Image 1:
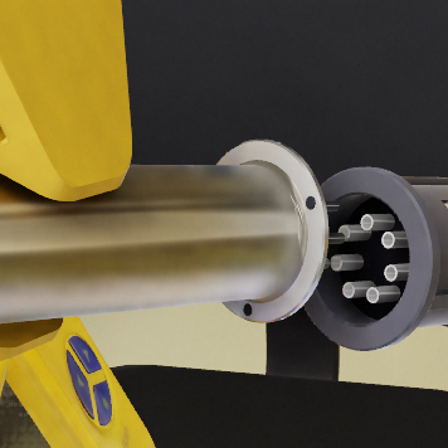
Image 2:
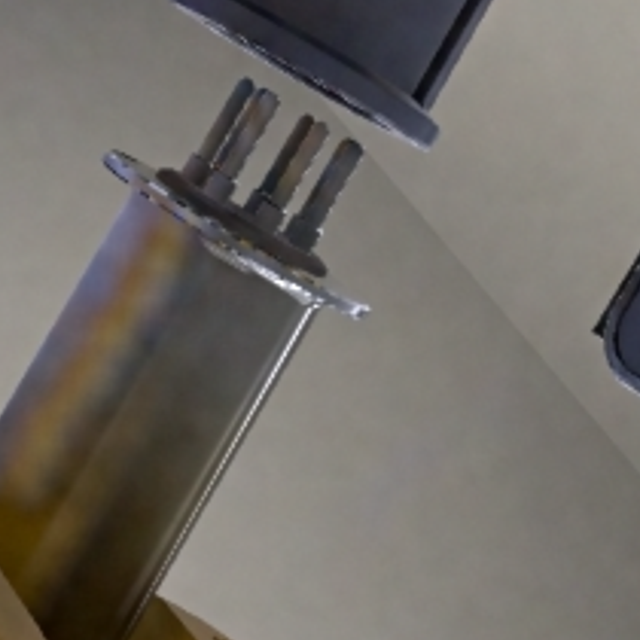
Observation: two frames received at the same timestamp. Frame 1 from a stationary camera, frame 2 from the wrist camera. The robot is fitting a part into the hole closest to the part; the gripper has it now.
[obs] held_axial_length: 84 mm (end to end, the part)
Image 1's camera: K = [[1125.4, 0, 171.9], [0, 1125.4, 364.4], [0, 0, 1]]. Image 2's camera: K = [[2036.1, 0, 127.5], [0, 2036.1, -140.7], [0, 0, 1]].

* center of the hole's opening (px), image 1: (357, 260)
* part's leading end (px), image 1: (316, 229)
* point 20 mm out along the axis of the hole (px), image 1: (268, 265)
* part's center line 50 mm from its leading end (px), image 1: (67, 240)
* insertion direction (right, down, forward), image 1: [0.78, -0.10, 0.62]
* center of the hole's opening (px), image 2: (296, 74)
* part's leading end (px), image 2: (305, 111)
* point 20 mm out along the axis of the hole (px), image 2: (193, 250)
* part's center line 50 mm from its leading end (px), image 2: (36, 574)
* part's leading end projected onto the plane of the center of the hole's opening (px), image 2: (321, 85)
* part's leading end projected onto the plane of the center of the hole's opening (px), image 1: (328, 228)
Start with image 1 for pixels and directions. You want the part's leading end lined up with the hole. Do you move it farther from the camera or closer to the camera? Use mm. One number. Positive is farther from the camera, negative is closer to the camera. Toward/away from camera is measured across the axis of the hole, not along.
-6
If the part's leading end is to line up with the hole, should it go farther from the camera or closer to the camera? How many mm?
closer, 6 mm
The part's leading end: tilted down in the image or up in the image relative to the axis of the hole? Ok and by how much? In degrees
up, 0.4 deg
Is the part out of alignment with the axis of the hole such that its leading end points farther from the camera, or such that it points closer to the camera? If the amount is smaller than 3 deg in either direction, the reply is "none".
none
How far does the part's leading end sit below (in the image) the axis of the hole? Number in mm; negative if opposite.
-5
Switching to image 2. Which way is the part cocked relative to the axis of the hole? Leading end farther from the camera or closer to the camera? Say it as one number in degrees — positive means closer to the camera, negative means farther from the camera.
1.1
